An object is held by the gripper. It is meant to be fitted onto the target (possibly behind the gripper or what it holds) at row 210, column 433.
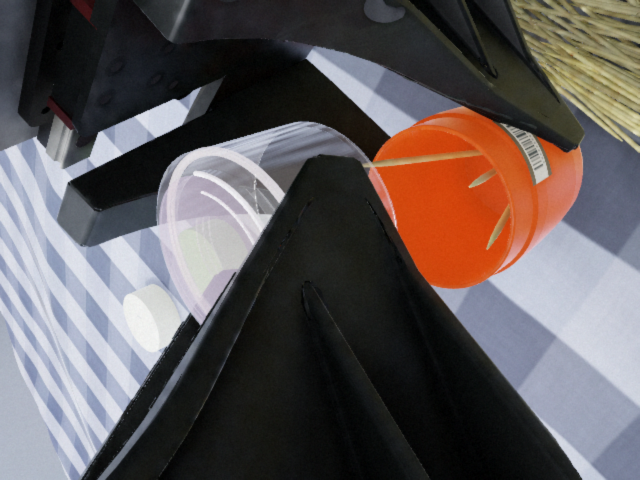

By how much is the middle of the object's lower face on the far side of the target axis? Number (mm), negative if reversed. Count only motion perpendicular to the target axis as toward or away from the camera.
+13.5
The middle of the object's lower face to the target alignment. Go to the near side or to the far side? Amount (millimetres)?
13.5 mm to the near side
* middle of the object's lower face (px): (319, 217)
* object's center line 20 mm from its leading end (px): (260, 245)
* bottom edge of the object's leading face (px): (363, 302)
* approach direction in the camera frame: [0.67, -0.33, 0.66]
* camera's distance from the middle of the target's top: 15.3 cm
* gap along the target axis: 24.7 mm
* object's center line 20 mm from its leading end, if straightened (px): (260, 243)
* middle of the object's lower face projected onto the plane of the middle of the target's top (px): (379, 190)
